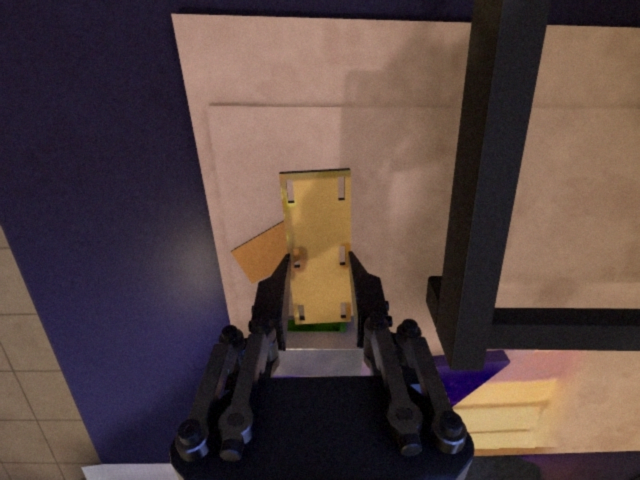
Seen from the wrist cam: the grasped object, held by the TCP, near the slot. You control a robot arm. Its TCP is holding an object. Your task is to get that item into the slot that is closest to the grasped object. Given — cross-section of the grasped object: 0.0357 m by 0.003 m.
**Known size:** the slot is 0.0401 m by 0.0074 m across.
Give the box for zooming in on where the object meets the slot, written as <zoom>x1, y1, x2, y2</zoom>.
<zoom>210, 140, 470, 400</zoom>
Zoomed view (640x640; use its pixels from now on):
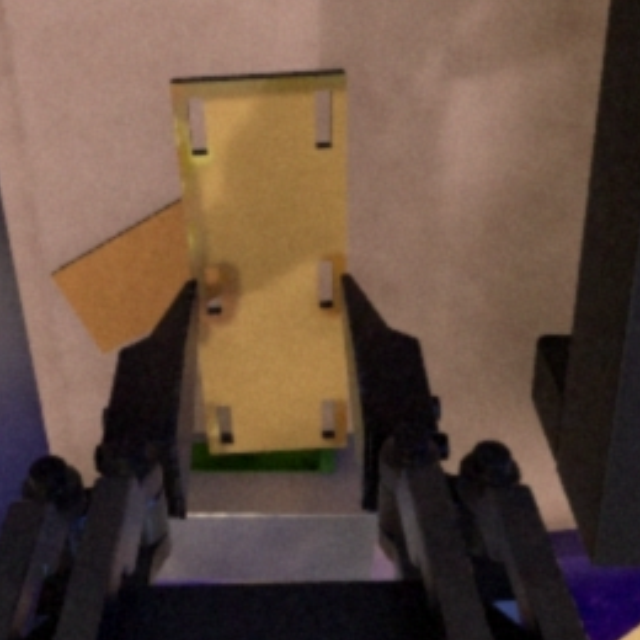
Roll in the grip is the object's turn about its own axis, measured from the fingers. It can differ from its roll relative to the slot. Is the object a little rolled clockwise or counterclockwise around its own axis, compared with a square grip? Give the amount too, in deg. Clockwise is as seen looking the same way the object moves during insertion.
2 deg counterclockwise
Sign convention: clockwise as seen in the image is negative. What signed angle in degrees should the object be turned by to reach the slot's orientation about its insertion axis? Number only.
-4
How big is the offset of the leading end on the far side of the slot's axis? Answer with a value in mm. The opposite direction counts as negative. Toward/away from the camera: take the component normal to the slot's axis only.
+0.5
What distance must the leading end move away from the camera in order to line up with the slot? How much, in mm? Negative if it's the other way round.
-0.5
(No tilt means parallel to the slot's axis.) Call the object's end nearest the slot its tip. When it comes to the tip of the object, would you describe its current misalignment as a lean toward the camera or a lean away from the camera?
Toward
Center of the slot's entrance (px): (242, 457)
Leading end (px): (278, 446)
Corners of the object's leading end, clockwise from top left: (210, 446), (345, 438), (346, 446), (209, 454)
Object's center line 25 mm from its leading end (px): (274, 372)
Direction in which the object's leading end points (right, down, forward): [0.04, 0.84, 0.54]
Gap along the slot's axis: 3.3 mm
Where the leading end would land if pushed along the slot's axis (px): (278, 452)
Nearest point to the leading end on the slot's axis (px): (242, 450)
